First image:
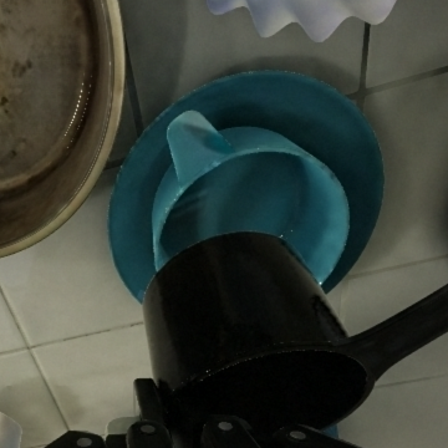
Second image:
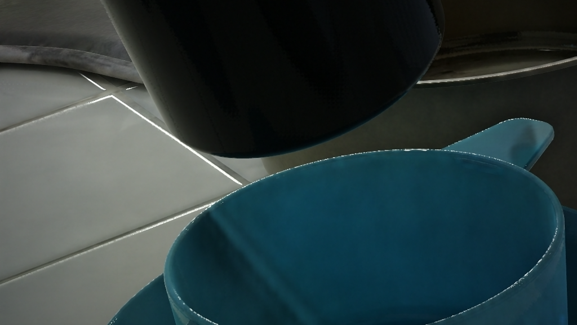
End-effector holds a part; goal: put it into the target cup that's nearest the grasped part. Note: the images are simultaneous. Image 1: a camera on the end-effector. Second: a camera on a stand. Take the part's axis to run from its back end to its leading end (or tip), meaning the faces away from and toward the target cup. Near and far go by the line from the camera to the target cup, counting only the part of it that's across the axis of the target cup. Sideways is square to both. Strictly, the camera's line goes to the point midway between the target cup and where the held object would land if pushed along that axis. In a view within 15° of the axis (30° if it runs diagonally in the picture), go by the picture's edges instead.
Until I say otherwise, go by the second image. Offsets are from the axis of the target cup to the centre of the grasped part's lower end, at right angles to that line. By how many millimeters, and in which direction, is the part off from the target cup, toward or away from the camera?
20 mm away from the camera

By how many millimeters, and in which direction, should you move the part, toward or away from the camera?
20 mm toward the camera

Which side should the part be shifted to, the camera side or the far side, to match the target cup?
The camera side, 20 mm.

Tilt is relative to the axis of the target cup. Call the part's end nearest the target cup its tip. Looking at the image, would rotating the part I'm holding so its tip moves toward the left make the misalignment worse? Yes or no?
No

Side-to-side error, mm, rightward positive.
-7 mm

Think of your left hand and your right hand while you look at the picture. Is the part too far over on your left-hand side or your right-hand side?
It's too far over on the left-hand side.

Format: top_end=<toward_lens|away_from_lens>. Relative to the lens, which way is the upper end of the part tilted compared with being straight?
top_end=toward_lens

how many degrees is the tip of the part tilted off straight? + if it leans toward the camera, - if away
-8.4°
